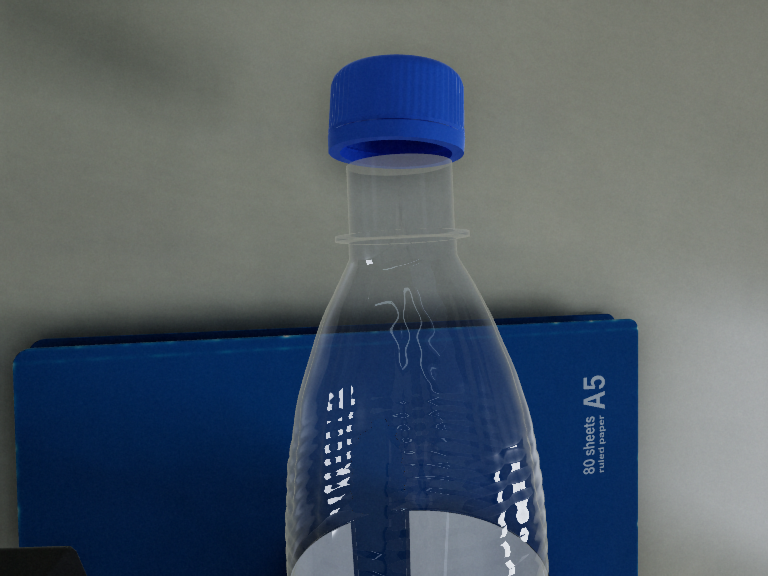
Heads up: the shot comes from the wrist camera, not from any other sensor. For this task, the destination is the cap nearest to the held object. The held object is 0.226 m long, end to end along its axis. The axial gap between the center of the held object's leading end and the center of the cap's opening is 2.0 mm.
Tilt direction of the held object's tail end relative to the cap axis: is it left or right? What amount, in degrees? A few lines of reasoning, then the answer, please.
Leading end at (398, 165)
50 mm back along its center line: (408, 374)
If it were straight, that would be at (395, 375)
The difference has a component of 12.9 px right
At about 4.16 px/mm, that's 12.9 / 4.16 = 3.1 mm
Its tail end leans asin(3.1 / 50) = 4° that way, so its leading end points left
=> Right, 4 degrees
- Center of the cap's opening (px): (396, 154)
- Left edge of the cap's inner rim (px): (339, 154)
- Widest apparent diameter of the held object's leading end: 106 px
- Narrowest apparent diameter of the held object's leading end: 21 px
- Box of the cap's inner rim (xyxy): [339, 139, 452, 166]
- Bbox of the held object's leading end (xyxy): [346, 153, 452, 175]
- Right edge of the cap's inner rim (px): (452, 155)
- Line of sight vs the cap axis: 77 degrees
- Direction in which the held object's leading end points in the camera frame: [-0.05, -1.00, -0.03]
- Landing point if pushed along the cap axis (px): (399, 157)
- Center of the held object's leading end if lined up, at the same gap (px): (395, 163)
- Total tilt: 4 degrees
